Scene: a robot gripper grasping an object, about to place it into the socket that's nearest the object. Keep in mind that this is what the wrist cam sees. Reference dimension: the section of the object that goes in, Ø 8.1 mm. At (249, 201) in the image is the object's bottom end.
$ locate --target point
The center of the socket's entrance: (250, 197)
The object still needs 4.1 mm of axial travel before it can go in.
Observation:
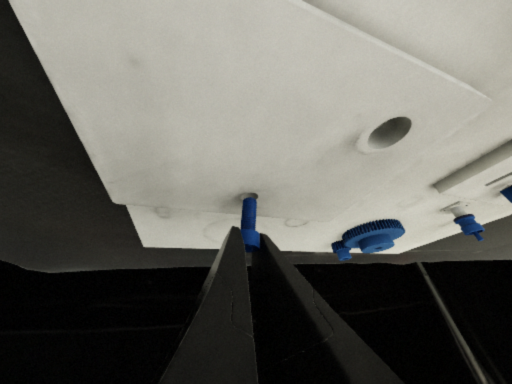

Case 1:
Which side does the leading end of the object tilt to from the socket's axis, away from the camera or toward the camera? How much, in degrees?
away, 0.7 degrees
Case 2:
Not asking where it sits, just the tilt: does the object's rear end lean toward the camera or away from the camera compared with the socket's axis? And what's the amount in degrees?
toward, 0.7 degrees
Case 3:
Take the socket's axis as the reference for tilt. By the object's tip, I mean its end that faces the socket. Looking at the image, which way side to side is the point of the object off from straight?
Right
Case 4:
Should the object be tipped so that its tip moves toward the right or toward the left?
Its tip should move toward the left.
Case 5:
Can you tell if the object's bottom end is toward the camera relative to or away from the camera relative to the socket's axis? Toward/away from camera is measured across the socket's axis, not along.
toward
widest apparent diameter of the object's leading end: 14 px
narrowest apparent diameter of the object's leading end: 8 px
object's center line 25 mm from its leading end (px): (246, 242)
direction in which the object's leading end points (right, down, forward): [0.04, -0.81, 0.59]
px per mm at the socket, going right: 1.7
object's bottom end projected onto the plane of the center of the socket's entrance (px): (249, 195)
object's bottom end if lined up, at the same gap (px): (251, 202)
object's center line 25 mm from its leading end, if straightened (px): (252, 242)
